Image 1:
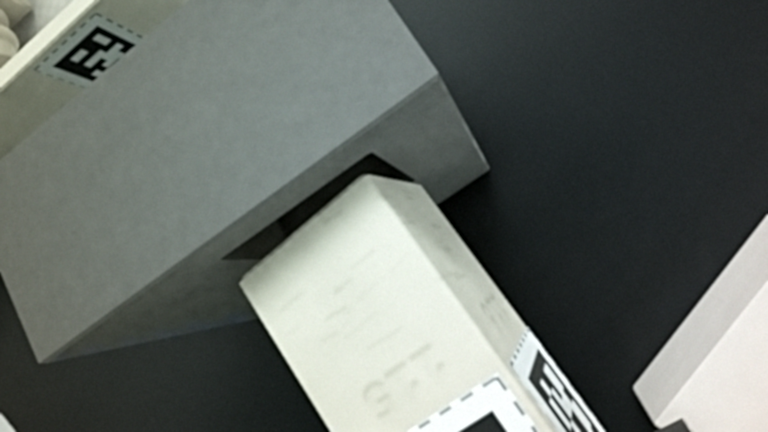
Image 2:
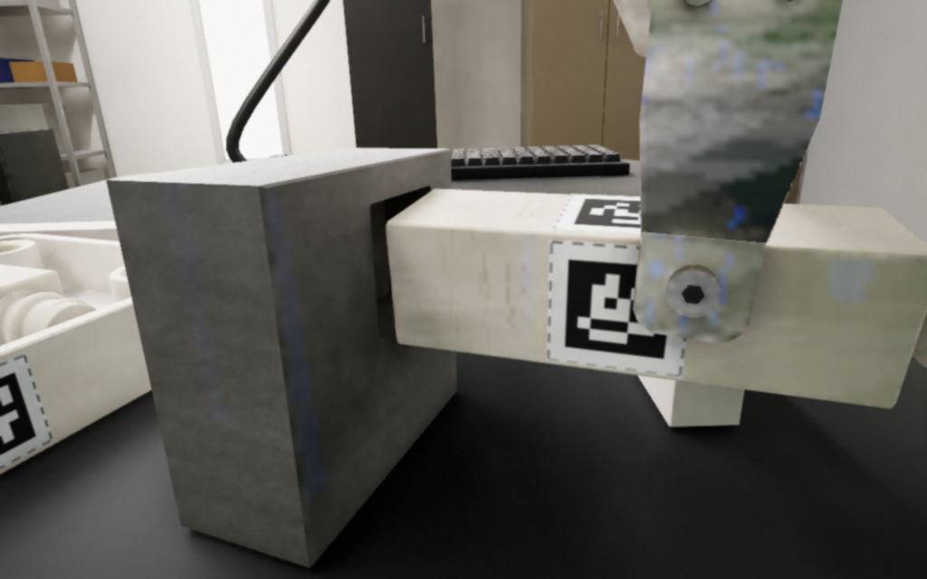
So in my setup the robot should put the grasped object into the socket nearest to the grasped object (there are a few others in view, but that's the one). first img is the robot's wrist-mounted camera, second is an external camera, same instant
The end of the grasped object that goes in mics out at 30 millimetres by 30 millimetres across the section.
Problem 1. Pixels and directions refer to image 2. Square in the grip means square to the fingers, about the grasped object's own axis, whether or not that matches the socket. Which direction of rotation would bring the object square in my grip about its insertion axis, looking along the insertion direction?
Clockwise
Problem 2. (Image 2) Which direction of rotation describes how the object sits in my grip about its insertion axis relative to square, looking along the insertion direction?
Counterclockwise
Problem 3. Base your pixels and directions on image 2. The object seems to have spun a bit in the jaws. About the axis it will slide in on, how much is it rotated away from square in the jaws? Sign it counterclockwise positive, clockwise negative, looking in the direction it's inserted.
6°
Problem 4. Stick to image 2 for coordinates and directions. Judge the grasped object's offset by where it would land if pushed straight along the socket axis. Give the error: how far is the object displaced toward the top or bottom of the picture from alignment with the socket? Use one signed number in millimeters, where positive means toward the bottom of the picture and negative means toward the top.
+1.1 mm
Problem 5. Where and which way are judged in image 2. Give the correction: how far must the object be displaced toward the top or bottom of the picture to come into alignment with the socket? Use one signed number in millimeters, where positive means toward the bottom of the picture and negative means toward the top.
-1.1 mm
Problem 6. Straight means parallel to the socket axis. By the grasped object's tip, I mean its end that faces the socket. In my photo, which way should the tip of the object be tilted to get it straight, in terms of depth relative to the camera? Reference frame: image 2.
Away from the camera
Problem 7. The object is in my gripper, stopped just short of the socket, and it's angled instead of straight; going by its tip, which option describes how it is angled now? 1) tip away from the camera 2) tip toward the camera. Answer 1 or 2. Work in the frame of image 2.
2
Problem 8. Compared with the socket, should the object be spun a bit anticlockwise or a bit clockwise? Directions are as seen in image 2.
clockwise
